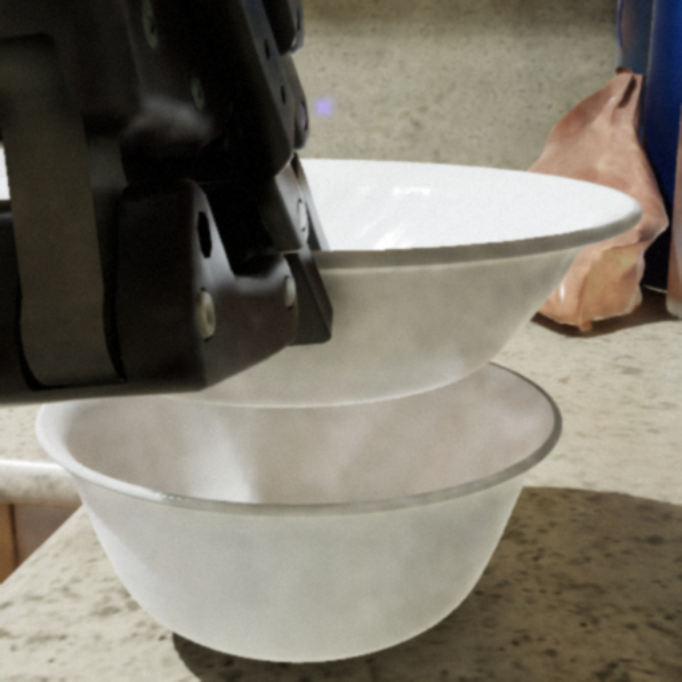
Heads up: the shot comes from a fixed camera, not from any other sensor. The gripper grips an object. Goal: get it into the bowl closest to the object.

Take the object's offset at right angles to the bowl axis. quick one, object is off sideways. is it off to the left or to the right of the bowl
to the left

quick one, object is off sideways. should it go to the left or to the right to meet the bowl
to the right

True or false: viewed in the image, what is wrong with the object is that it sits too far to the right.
False

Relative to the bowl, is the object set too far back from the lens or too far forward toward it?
Too far forward toward the lens, 7.9 mm.

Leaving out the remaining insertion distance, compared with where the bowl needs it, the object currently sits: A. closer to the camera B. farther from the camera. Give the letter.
A
